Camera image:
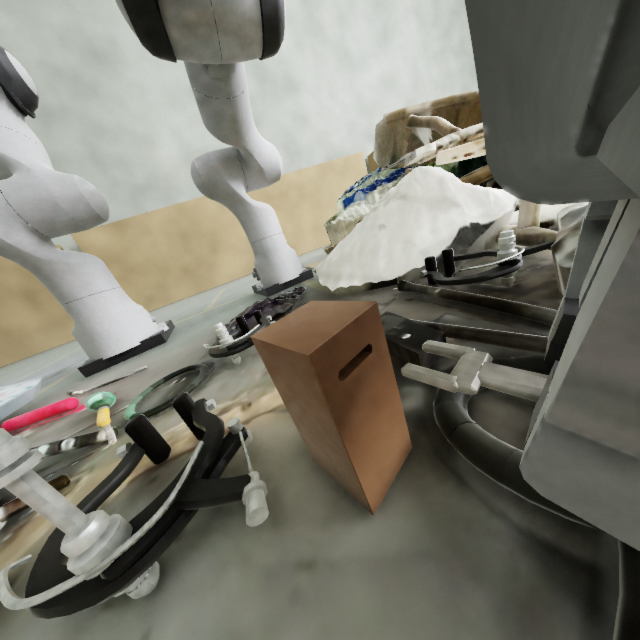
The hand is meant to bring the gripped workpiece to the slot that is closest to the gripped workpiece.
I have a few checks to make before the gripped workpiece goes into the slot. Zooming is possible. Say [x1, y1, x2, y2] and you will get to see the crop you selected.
[250, 190, 600, 540]
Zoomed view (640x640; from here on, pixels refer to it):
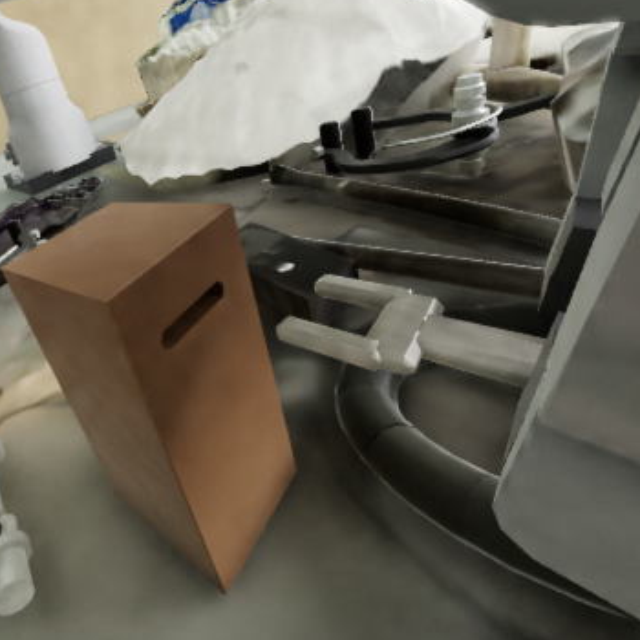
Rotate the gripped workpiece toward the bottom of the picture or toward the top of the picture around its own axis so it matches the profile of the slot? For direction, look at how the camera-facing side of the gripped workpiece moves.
Down
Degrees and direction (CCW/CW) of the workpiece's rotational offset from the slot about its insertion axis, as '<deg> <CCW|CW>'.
3 CW
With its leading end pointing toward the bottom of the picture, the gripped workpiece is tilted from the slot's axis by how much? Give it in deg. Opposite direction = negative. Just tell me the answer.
-2
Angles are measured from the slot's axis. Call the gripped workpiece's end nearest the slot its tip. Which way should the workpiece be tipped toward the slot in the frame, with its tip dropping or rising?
dropping
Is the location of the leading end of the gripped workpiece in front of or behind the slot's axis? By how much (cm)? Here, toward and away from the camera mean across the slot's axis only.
0.66 cm behind
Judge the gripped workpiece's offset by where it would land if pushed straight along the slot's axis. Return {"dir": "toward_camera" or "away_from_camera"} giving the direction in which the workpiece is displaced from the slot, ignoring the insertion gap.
{"dir": "away_from_camera"}
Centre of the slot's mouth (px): (194, 313)
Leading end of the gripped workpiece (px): (299, 304)
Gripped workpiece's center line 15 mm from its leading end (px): (394, 327)
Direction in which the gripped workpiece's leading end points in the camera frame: [-0.66, -0.12, 0.74]
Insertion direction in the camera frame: [-0.65, -0.07, 0.76]
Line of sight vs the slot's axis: 52 deg
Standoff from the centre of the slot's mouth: 1.79 cm
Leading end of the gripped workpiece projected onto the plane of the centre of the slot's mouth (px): (219, 287)
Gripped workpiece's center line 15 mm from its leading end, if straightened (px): (394, 323)
